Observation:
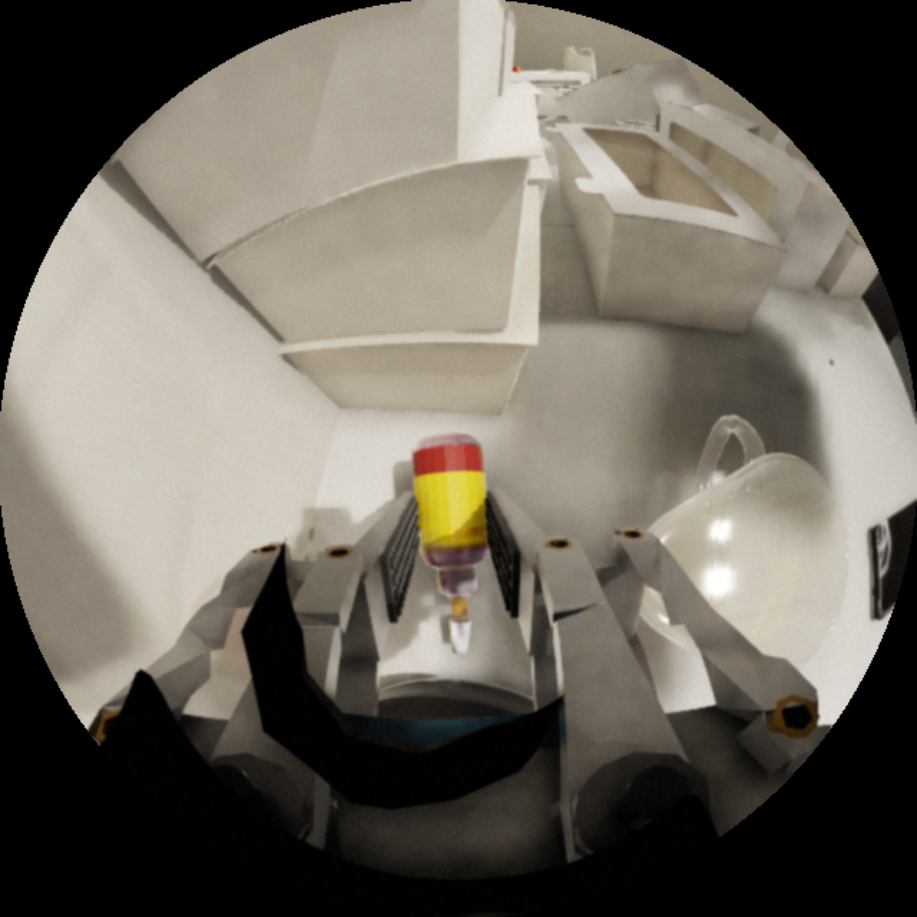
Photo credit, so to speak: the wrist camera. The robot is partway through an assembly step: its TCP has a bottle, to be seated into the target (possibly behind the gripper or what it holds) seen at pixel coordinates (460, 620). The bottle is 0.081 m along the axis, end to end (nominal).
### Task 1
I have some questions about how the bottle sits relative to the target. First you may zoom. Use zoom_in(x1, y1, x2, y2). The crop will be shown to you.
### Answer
zoom_in(380, 520, 530, 670)
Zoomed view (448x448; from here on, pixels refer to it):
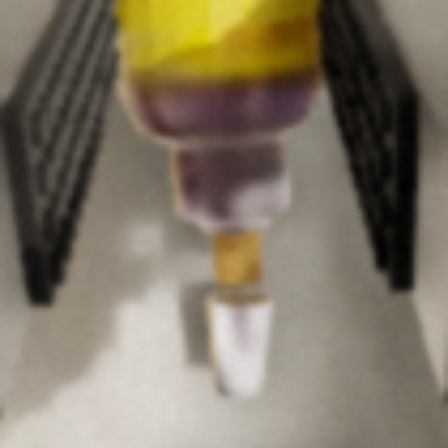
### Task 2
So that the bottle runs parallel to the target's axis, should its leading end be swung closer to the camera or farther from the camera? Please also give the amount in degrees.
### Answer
closer, 4°
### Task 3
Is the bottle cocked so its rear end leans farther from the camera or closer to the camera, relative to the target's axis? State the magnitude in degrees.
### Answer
closer, 4°
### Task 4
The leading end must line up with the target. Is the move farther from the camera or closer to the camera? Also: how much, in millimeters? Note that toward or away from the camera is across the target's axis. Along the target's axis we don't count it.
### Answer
Can't tell exactly from this view: probably between 2.0 mm closer and 10.0 mm farther. I'd look again from closer, or from another side.
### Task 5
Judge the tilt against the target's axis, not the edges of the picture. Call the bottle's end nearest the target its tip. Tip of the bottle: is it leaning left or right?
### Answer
Right.
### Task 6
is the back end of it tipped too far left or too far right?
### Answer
left
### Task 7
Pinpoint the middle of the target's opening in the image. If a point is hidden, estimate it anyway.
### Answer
(239, 298)
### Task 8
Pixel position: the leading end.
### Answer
(239, 278)
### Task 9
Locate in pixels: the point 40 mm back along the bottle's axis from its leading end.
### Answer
(218, 25)
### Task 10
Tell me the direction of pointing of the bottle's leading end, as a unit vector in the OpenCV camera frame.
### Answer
[0.08, 0.98, -0.18]
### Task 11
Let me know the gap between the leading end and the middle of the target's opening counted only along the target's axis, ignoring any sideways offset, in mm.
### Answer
5.5 mm
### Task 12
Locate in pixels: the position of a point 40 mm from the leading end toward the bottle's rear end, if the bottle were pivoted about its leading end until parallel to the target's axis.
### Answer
(242, 24)
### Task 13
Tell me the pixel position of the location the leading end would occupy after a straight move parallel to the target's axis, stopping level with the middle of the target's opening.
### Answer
(238, 311)
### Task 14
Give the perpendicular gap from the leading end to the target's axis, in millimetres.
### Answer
8.1 mm
